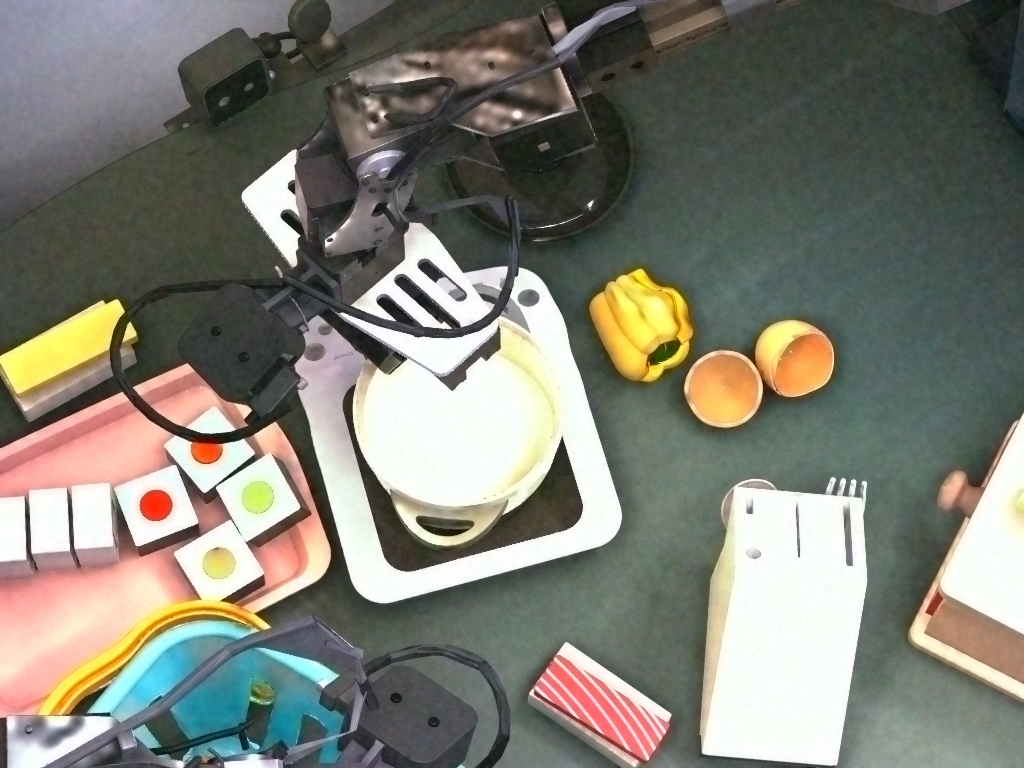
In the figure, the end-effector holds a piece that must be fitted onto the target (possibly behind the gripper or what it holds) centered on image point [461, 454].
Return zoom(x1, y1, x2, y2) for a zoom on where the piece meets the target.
zoom(230, 140, 790, 700)
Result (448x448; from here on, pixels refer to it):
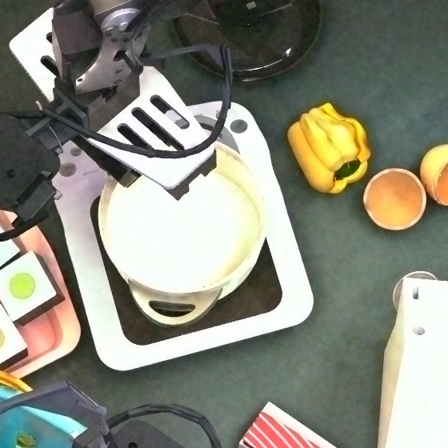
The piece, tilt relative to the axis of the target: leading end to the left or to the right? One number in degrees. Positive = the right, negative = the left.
+3
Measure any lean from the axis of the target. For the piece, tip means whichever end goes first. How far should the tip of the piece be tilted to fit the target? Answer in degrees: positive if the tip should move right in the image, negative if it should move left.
-3°
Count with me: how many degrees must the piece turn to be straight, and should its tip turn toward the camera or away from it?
2 degrees, away from the camera.
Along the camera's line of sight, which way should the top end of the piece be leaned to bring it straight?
Toward the camera
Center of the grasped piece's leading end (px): (186, 242)
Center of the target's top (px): (185, 251)
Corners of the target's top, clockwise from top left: (50, 186), (263, 130), (322, 318), (103, 377)
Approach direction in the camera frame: [-0.03, 0.33, 0.94]
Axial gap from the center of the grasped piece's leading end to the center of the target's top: 15.6 mm
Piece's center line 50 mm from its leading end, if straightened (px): (187, 219)
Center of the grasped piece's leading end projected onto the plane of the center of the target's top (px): (185, 249)
